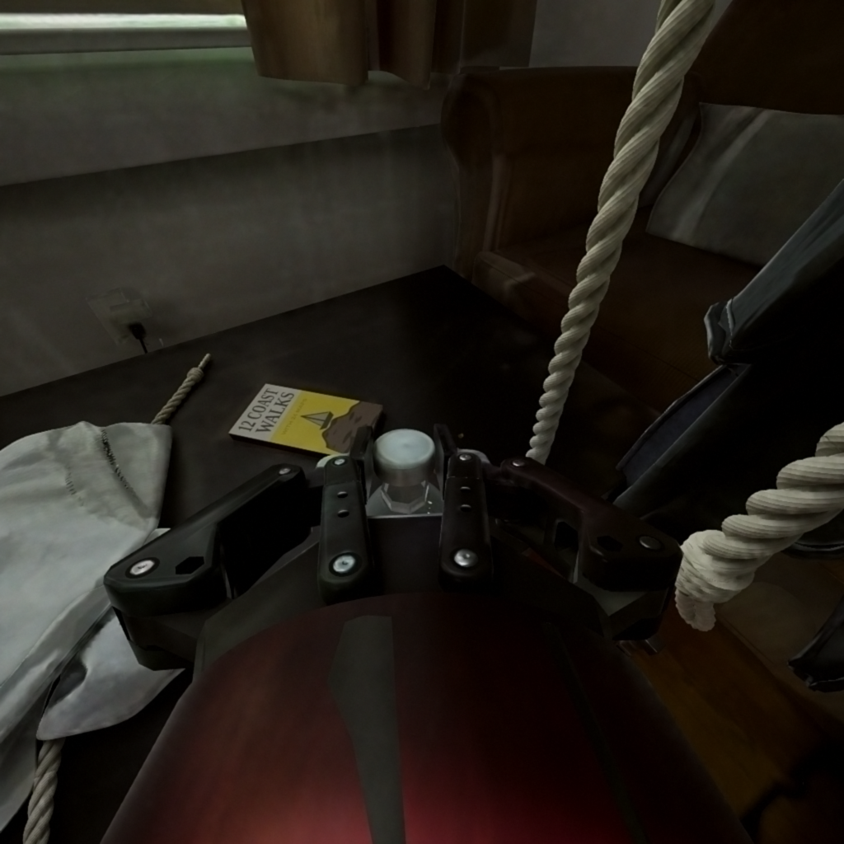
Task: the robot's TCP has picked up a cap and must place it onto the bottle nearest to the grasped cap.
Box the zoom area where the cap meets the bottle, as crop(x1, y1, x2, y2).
crop(330, 410, 460, 540)
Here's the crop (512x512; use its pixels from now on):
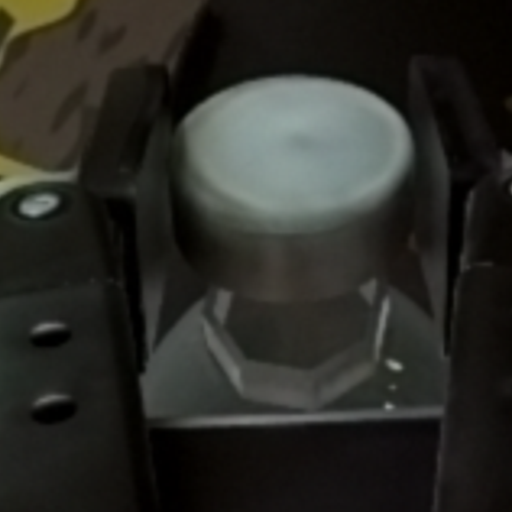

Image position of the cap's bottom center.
[293, 218]

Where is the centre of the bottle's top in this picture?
[295, 295]

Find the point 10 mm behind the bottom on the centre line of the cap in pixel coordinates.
[290, 154]

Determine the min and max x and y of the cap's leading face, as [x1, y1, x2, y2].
[173, 144, 413, 304]

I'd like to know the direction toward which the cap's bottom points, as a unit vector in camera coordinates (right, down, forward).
[0.01, 0.83, 0.56]

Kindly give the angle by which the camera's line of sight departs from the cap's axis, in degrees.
49

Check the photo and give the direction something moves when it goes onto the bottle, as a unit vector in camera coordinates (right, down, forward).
[-0.01, 0.65, 0.76]

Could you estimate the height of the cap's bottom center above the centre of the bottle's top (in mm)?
13

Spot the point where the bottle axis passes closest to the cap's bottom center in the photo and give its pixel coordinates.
[292, 240]

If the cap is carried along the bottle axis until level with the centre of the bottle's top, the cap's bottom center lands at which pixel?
[297, 273]

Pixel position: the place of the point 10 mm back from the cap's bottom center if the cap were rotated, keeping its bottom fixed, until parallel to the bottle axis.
[291, 171]

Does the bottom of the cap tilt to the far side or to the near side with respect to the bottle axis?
near side

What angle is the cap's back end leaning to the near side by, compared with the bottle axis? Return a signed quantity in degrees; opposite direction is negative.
-16

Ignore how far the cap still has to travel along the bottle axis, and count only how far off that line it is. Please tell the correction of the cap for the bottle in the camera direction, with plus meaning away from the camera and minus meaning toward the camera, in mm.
-3 mm

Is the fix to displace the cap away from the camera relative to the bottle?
No
